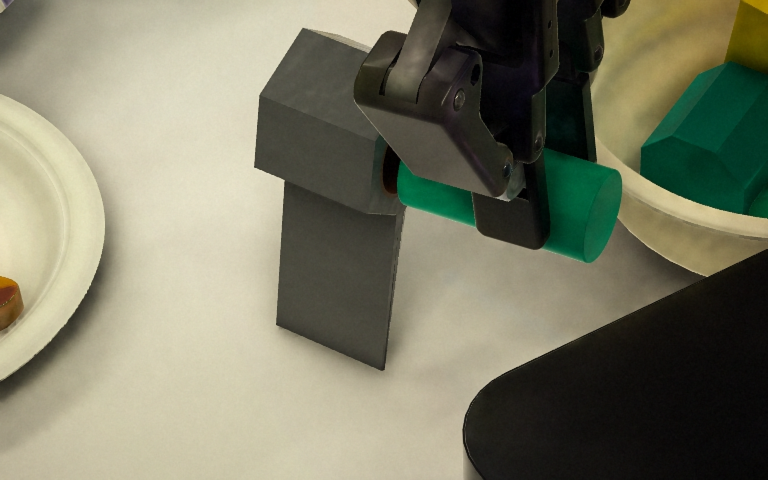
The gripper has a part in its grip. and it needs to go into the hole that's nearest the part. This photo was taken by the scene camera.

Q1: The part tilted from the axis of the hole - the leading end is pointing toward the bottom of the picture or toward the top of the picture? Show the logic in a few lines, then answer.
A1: Leading end at (418, 159)
50 mm back along its center line: (573, 207)
If it were straight, that would be at (567, 219)
The difference has a component of 12.7 px toward the top of the picture
At about 3.48 px/mm, that's 12.7 / 3.48 = 3.6 mm
Its back end leans asin(3.6 / 50) = 4° that way, so its leading end points toward the bottom of the picture
=> down
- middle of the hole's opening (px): (409, 145)
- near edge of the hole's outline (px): (390, 137)
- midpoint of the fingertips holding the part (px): (540, 202)
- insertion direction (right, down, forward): [-0.85, -0.36, 0.38]
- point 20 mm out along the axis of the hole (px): (468, 168)
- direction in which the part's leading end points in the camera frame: [-0.89, -0.29, 0.36]
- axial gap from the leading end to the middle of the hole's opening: 4.0 mm
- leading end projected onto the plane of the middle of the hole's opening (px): (406, 154)
